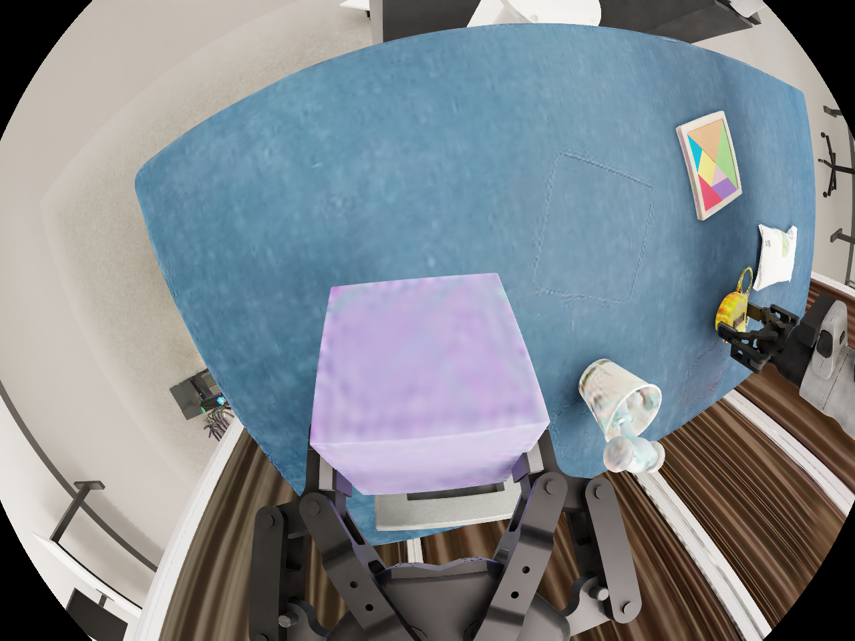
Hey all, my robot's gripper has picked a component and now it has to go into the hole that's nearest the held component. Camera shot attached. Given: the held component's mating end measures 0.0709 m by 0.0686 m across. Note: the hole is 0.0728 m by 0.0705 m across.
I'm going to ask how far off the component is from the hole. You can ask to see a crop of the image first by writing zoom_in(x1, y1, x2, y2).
zoom_in(320, 320, 610, 610)
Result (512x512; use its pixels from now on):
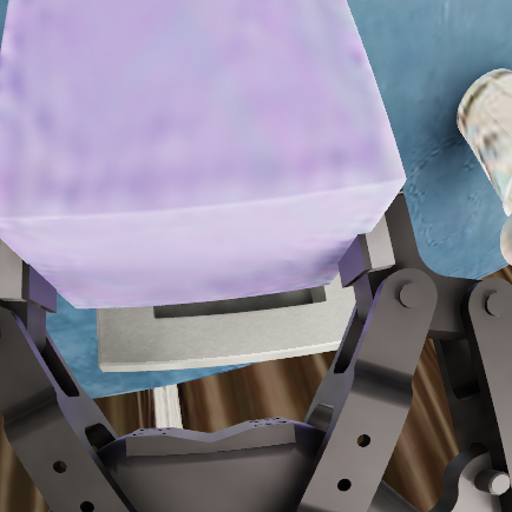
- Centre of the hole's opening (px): (233, 235)
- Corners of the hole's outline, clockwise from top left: (145, 167), (298, 159), (326, 301), (154, 318)
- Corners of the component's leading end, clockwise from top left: (78, 104), (289, 85), (330, 285), (75, 309)
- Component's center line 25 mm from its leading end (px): (188, 154)
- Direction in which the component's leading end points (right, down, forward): [0.05, 0.67, 0.74]
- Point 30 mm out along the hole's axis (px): (244, 210)
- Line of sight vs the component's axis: 23°
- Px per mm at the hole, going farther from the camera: 2.1
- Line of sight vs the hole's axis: 21°
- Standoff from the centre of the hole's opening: 79 mm
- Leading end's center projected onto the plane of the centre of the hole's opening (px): (176, 262)
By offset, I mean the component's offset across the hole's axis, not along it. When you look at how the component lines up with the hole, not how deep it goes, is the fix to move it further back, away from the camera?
Yes
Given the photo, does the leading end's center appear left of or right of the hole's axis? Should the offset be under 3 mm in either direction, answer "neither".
Left
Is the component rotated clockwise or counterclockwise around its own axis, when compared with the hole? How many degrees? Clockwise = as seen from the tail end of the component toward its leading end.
0°
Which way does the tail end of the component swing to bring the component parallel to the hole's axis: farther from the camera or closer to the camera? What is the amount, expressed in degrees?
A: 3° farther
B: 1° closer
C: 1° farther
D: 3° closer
A
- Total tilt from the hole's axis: 7°
